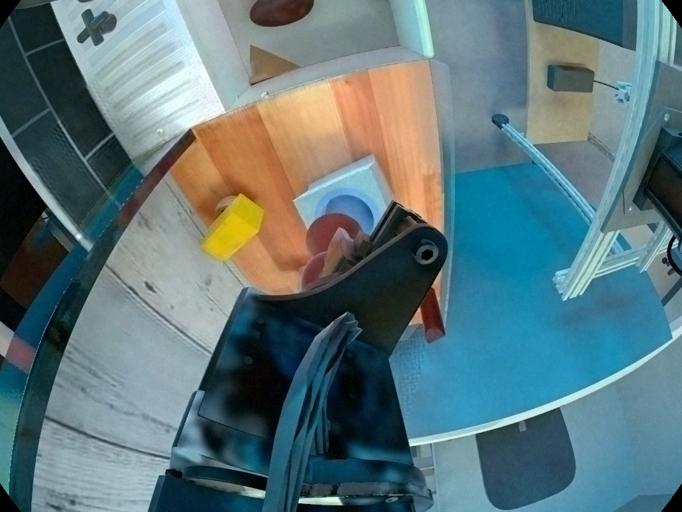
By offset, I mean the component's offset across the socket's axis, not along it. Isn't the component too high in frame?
No
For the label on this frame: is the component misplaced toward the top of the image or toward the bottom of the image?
Bottom
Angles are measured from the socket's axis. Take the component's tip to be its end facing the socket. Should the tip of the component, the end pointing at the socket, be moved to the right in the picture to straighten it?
Yes
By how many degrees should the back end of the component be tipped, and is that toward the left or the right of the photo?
14°, toward the left.
